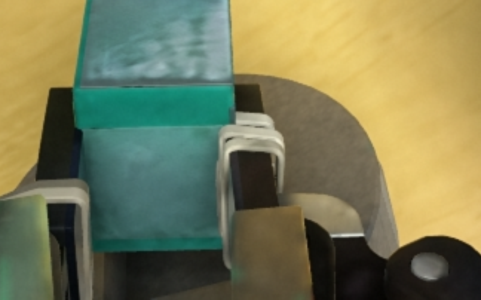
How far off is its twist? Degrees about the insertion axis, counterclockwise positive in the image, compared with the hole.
-2
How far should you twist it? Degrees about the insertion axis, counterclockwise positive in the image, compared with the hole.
+2
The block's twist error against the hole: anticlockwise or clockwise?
The twist error is clockwise.
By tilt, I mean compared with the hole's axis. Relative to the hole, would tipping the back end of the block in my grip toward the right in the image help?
No
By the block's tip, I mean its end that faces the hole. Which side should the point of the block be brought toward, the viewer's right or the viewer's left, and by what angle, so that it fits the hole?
The viewer's right, 15°
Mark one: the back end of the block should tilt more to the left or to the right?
left
